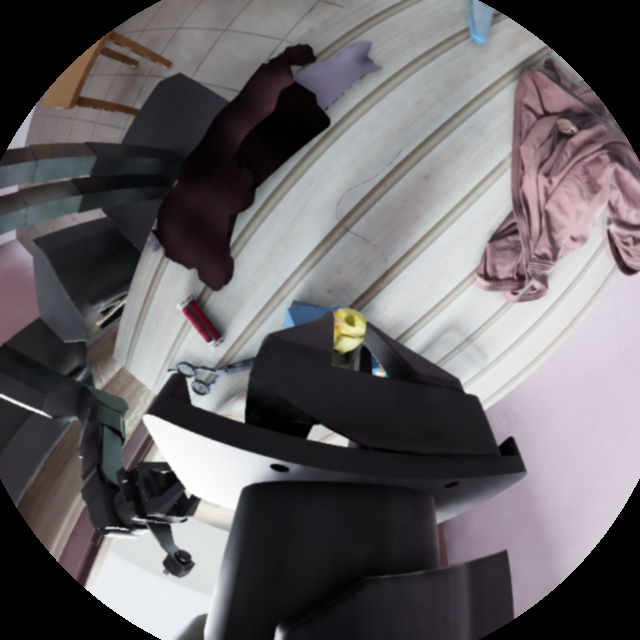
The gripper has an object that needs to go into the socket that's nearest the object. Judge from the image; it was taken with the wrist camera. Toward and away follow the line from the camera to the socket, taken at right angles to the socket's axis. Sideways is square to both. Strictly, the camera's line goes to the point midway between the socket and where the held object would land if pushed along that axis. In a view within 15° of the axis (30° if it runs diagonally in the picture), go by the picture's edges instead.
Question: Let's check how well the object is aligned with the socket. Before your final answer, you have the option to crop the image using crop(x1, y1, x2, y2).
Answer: crop(310, 300, 410, 400)
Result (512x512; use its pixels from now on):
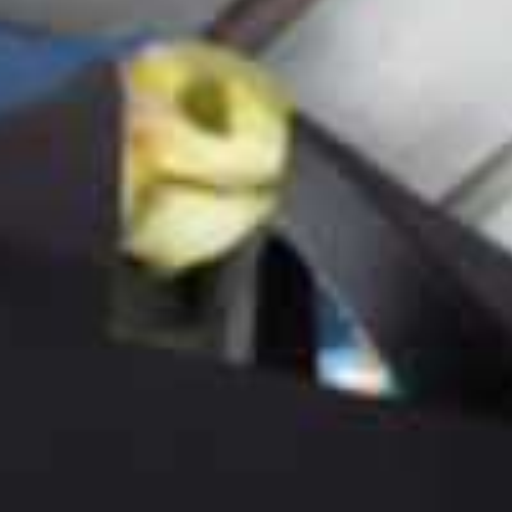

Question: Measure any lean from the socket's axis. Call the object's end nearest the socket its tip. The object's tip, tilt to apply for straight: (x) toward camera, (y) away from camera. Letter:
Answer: x

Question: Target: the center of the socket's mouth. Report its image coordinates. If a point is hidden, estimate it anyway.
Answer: (130, 243)

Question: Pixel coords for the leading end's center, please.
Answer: (141, 233)

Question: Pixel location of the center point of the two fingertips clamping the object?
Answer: (181, 133)

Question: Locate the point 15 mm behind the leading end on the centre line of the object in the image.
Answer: (187, 153)

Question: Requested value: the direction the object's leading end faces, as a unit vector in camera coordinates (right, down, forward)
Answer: [-0.29, 0.66, 0.70]

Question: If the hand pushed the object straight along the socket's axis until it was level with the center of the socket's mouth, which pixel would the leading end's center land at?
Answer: (133, 247)
